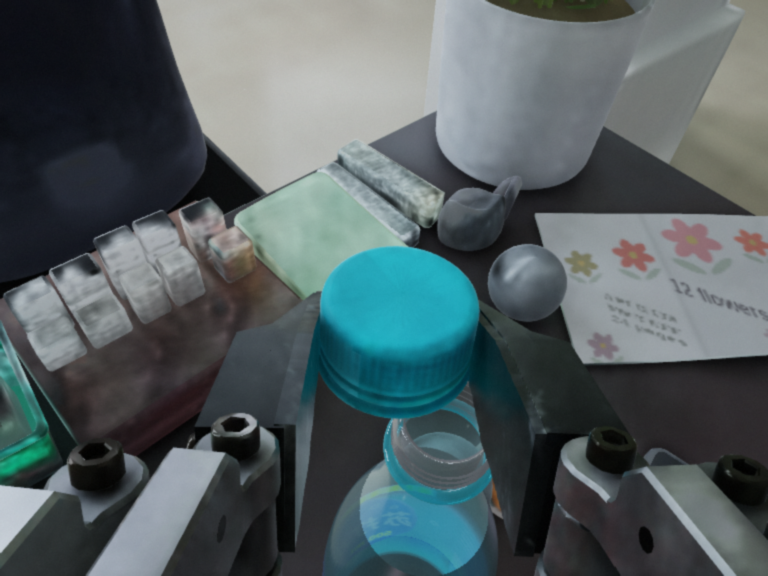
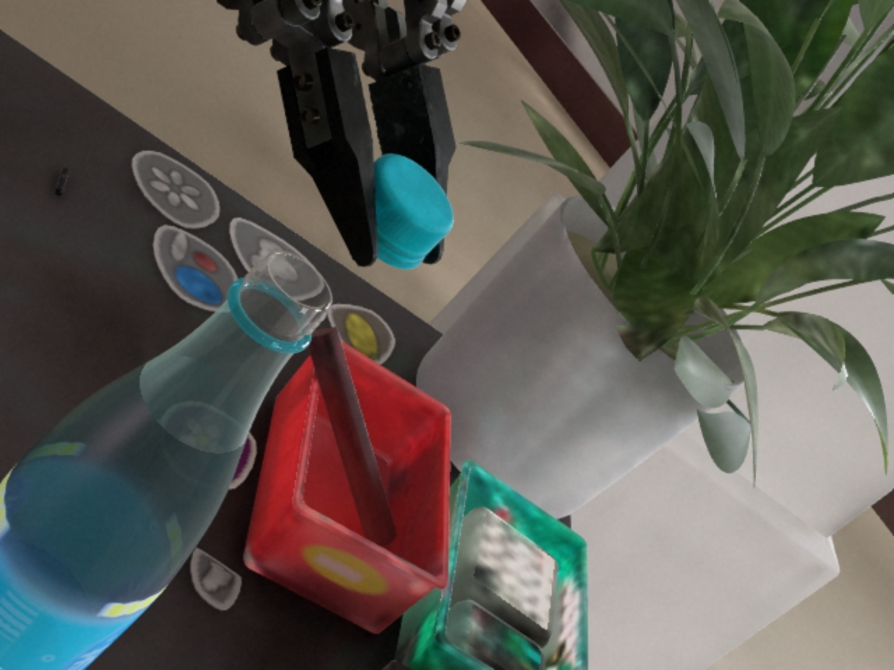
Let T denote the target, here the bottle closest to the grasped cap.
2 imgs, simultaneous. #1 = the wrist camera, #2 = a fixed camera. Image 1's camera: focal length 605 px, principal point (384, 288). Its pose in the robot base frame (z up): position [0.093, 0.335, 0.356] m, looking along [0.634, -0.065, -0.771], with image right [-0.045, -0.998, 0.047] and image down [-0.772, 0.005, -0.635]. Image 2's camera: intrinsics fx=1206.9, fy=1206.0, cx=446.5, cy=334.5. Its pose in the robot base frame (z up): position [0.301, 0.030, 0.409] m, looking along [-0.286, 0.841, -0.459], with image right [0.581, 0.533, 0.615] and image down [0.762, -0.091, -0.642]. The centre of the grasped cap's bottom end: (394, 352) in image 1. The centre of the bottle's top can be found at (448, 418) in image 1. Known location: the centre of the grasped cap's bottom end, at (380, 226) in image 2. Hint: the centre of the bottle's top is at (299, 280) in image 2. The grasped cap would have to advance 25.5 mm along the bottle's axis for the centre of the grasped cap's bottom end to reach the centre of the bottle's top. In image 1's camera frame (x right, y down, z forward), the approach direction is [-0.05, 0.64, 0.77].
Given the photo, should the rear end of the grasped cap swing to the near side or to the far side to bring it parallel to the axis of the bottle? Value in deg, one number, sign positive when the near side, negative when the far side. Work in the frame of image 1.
+6
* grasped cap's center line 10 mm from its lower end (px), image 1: (398, 320)
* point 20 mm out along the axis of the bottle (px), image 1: (460, 374)
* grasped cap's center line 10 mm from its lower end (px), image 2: (402, 206)
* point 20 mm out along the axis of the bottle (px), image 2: (337, 235)
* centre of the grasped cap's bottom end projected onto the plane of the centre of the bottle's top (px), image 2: (332, 283)
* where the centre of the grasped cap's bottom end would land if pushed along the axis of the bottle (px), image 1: (387, 412)
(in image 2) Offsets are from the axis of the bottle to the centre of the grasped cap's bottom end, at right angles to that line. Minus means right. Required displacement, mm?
8.1 mm
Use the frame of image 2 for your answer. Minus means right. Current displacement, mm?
-8.1 mm
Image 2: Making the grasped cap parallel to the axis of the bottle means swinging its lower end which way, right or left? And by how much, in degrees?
right, 5°
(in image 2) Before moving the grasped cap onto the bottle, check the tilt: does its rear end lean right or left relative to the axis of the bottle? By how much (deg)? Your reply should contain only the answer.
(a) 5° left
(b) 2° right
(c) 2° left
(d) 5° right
d
